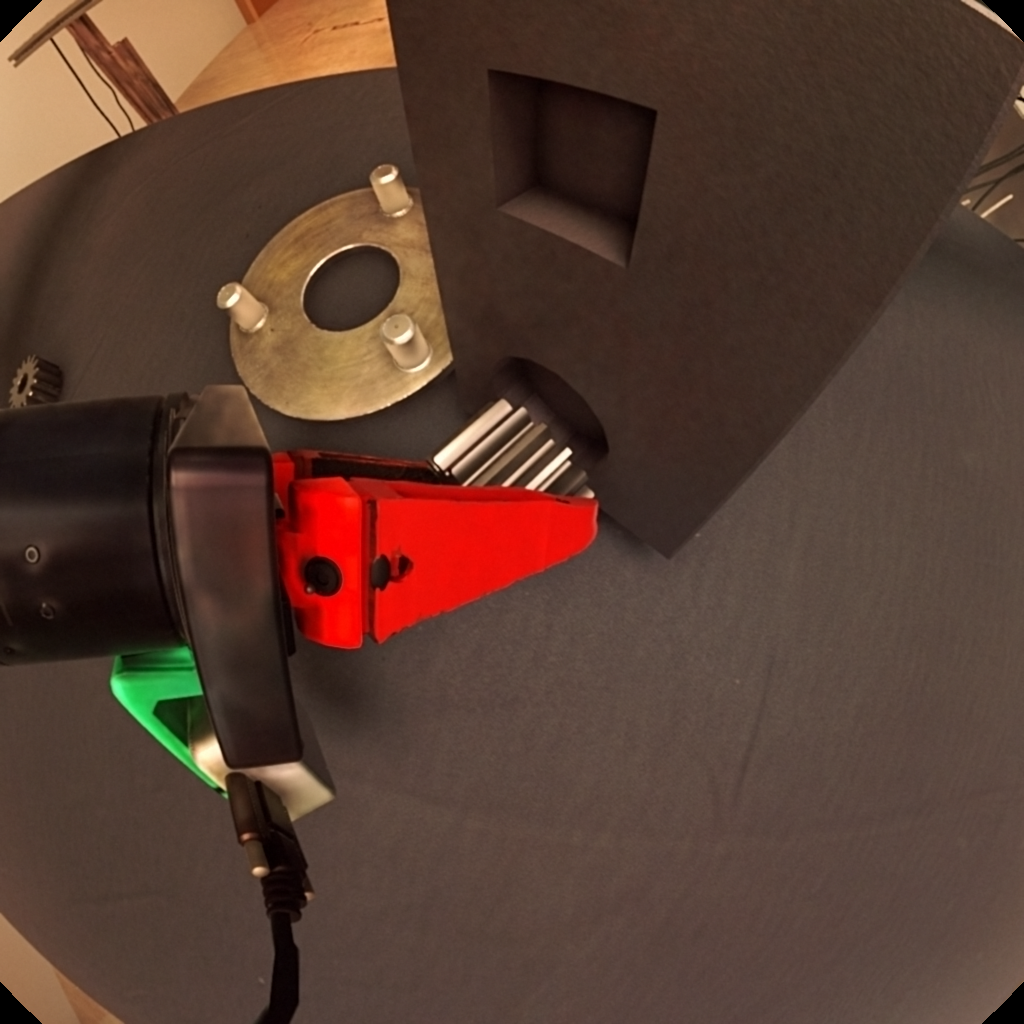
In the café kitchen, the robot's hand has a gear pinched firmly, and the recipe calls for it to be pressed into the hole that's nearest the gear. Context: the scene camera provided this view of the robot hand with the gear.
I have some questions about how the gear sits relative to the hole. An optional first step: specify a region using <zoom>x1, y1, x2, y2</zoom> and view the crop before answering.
<zoom>410, 310, 680, 580</zoom>
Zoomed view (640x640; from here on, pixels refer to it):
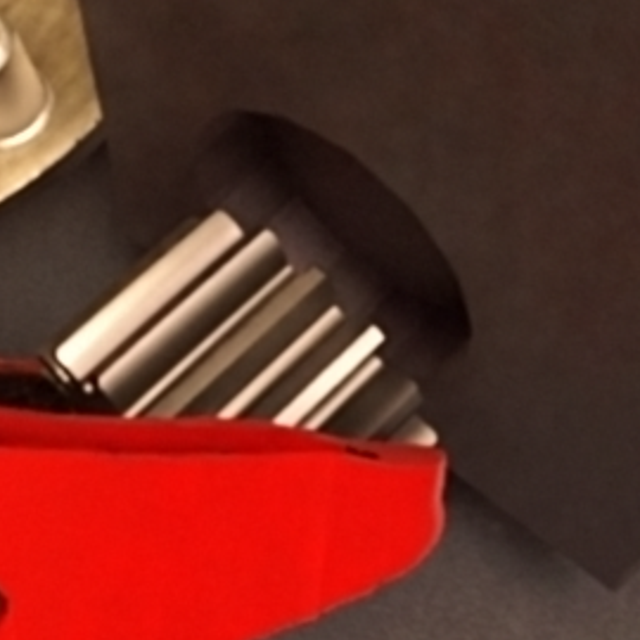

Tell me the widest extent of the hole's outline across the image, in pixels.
354

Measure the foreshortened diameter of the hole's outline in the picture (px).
158

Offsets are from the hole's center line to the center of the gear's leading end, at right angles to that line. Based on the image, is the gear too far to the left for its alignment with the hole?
No

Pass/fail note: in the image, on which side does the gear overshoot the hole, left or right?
Right

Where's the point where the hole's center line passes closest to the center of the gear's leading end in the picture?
(277, 301)

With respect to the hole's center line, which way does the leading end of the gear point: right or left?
Right

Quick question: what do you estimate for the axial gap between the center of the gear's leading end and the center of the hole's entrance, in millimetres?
9

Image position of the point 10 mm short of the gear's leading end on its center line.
(250, 400)

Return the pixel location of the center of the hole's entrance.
(326, 251)

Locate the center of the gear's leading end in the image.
(307, 346)

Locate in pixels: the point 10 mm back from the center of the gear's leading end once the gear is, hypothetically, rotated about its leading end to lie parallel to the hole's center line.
(254, 402)

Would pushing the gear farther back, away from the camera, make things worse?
Yes

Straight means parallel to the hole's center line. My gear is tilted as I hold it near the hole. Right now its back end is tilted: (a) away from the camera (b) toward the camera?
a

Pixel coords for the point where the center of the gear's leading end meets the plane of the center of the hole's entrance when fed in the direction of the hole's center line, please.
(353, 296)

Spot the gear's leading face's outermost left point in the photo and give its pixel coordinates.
(188, 221)
